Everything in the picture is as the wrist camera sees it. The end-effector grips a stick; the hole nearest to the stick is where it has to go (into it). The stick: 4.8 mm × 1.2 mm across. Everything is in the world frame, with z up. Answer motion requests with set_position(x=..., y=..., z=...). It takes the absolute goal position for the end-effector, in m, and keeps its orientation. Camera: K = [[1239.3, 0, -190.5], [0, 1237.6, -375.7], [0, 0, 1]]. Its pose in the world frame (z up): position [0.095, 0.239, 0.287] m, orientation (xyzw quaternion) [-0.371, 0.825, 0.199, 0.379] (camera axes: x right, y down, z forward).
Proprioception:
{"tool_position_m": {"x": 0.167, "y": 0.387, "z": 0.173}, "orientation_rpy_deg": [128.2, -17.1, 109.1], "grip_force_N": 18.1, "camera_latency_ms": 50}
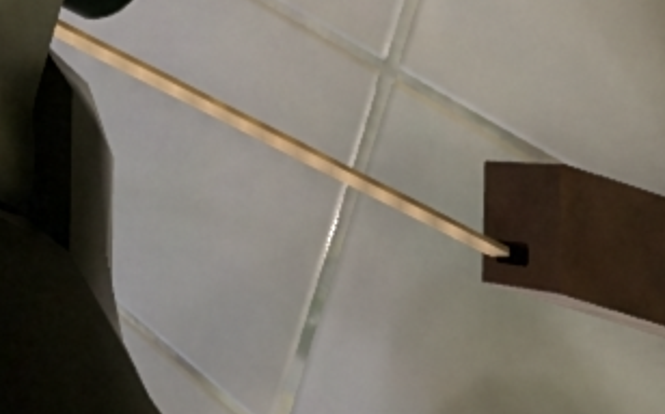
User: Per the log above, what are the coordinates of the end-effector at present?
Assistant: {"x": 0.167, "y": 0.387, "z": 0.173}

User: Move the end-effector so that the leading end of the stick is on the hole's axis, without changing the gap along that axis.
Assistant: set_position(x=0.167, y=0.387, z=0.173)
